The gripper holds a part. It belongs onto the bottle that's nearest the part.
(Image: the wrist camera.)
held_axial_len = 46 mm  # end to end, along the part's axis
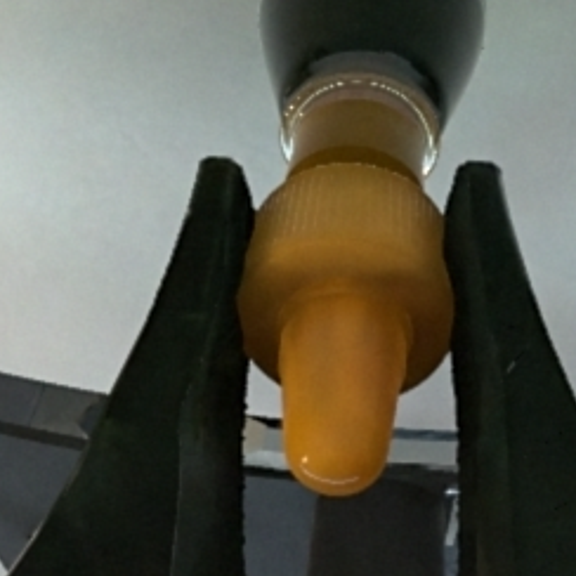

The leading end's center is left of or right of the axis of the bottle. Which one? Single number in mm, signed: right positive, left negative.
0.3
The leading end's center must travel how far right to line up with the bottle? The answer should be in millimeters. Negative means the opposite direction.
-0.3
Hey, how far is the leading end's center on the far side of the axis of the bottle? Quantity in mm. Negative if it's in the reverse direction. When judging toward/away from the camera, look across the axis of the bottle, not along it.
-6.1
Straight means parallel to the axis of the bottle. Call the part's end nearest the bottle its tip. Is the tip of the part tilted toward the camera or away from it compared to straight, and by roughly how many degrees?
Away from the camera, 10°
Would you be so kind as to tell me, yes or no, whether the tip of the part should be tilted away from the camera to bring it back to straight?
No
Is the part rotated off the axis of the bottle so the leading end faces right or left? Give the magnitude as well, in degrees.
1° left
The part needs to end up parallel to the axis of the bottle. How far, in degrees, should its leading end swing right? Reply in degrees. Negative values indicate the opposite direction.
1
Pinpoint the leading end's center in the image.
[350, 250]
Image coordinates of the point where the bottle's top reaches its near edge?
[359, 145]
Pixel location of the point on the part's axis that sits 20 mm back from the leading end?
[344, 332]
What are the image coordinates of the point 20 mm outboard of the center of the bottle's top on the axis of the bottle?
[345, 284]
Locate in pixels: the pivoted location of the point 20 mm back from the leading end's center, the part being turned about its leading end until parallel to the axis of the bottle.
[340, 349]
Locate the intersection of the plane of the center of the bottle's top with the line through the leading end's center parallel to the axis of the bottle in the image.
[357, 176]
